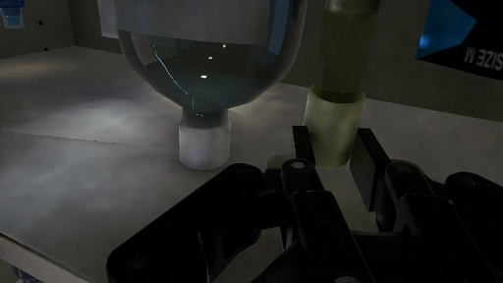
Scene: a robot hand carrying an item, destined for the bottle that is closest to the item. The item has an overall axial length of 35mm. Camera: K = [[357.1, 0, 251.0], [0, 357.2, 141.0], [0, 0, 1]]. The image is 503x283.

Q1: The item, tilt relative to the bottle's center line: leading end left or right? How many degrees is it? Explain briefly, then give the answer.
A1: Leading end at (337, 91)
30 mm back along its center line: (326, 147)
If it were straight, that would be at (328, 152)
The difference has a component of 1.9 px left
At about 2.13 px/mm, that's 1.9 / 2.13 = 0.9 mm
Its rear end leans asin(0.9 / 30) = 2° that way, so its leading end points right
Final answer: Right, 2°
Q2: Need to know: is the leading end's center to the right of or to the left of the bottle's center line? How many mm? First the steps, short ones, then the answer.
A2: Leading end at (337, 91), bottle at (338, 85)
Gap along the axis ≈ 2.7 mm
Pushed straight on, it lands at (338, 85)
Its miss has a component of 0.0 px right
Scale that way ≈ 2.35 px/mm
Offset = 0.0 / 2.35 = 0.0 mm
Final answer: 0.0 mm
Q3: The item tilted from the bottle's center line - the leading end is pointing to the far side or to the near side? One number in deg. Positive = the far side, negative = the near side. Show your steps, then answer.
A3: Leading end at (337, 91)
30 mm back along its center line: (326, 147)
If it were straight, that would be at (328, 152)
The difference has a component of 4.1 px to the far side
At about 0.9 px/mm, that's 4.1 / 0.9 = 4.6 mm
Its rear end leans asin(4.6 / 30) = 9° that way, so its leading end points to the near side
Final answer: -9
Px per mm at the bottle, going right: 2.4
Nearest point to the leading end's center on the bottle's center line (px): (337, 91)
